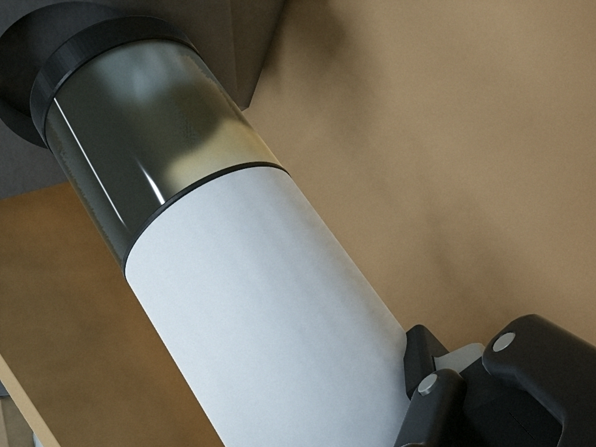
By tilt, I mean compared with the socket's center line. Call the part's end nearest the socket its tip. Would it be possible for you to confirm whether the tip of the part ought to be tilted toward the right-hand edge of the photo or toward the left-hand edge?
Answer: It ought to be tilted toward the right-hand edge.

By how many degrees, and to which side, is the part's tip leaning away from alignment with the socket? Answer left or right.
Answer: 9 degrees, left

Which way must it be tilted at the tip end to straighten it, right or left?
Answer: right

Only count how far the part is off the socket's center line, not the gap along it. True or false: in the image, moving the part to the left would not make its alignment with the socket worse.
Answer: True

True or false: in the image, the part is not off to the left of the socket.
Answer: True

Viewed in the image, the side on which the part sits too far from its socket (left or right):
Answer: Right

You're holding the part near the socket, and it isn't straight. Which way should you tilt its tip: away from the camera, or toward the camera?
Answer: away

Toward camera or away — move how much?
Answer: 1.6 mm away from the camera.

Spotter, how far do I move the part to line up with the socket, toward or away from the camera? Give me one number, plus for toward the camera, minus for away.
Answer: -1.6 mm

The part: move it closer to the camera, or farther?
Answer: Farther
